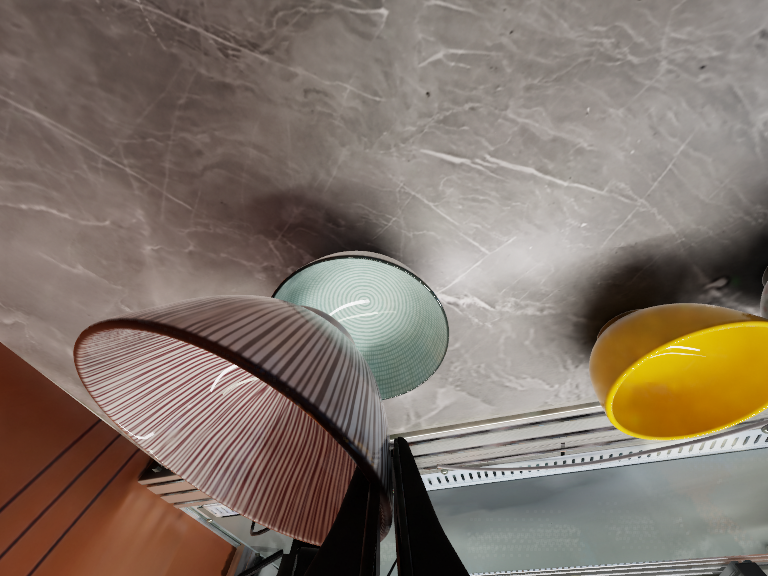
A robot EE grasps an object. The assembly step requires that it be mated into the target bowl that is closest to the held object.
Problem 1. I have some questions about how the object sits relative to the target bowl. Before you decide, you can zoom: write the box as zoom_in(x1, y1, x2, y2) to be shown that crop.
zoom_in(120, 146, 550, 576)
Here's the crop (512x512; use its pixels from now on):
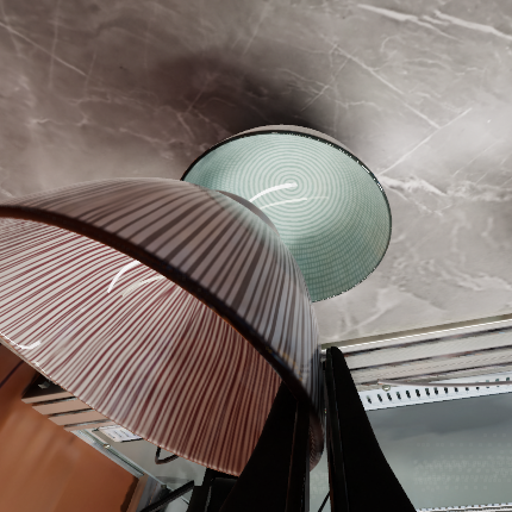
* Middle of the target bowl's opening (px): (283, 232)
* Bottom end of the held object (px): (231, 235)
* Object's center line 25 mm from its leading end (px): (198, 278)
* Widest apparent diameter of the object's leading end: 112 px
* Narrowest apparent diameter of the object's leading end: 73 px
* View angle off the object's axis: 52.1°
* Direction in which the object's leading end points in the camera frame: [0.28, -0.48, 0.83]
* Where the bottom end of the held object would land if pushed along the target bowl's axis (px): (241, 210)
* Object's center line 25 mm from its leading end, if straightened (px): (214, 279)
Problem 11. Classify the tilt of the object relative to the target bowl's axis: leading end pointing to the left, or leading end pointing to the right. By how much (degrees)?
13.6° right
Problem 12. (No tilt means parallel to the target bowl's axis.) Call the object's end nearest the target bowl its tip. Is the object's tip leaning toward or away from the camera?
It's leaning toward the camera.
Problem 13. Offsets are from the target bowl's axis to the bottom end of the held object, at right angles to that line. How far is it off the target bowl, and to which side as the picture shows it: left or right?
23 mm to the left
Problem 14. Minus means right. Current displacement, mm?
23 mm
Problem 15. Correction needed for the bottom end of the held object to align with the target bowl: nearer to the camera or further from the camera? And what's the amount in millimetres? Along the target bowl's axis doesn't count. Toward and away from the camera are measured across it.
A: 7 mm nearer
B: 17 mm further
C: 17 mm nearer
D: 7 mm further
D
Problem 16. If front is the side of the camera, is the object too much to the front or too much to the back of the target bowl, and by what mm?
Too much to the front, 7 mm.
